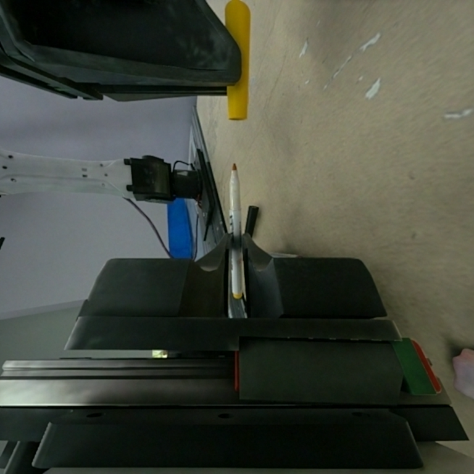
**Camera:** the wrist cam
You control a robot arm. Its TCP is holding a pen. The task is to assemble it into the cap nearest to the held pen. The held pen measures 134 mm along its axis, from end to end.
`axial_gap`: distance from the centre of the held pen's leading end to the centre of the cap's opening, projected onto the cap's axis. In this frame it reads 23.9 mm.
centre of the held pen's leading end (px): [234, 163]
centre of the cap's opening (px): [237, 119]
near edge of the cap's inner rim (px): [237, 117]
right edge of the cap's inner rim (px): [246, 119]
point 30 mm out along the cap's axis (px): [238, 175]
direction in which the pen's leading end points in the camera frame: [-0.02, -0.87, -0.50]
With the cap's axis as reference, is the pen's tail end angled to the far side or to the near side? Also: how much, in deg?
far side, 2°
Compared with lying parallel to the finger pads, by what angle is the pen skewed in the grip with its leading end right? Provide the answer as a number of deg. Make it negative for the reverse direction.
0
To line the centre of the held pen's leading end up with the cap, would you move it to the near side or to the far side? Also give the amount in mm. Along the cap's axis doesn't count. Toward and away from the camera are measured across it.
Unclear from this view: probably between 24 mm to the near side and 7 mm to the near side. A closer look or another angle would help.
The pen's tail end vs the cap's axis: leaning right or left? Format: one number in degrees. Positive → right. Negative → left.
1
